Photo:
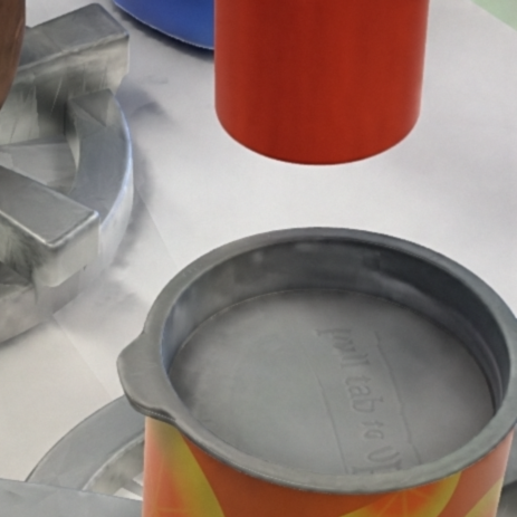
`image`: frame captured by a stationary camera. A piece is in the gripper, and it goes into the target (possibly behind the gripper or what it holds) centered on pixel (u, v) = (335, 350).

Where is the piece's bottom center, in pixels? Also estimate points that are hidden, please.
[316, 112]
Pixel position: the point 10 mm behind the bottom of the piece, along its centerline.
[318, 60]
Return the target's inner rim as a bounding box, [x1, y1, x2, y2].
[164, 239, 509, 476]
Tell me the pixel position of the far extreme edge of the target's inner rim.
[345, 239]
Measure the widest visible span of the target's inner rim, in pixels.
347 px
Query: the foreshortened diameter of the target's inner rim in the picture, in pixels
236 px
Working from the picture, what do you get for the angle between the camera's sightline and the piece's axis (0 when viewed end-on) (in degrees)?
58°
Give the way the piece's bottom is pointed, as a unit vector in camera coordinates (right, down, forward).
[0.04, 0.75, 0.66]
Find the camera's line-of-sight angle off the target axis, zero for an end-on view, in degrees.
47°
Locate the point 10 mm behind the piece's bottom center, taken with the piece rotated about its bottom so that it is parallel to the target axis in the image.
[321, 63]
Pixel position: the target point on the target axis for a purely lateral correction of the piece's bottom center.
[351, 209]
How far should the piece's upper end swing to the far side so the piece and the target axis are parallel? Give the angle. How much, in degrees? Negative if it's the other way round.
-4
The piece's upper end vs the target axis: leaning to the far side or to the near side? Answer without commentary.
Far side
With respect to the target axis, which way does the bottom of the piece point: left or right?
Right
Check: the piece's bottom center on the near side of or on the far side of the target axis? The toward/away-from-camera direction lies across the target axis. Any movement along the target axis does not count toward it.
Far side
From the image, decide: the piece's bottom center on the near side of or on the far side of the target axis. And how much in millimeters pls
Far side, 24 mm
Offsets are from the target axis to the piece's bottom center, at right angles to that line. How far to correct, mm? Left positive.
-7 mm
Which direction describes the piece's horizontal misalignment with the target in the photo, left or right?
Left
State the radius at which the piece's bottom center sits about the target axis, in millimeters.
25 mm
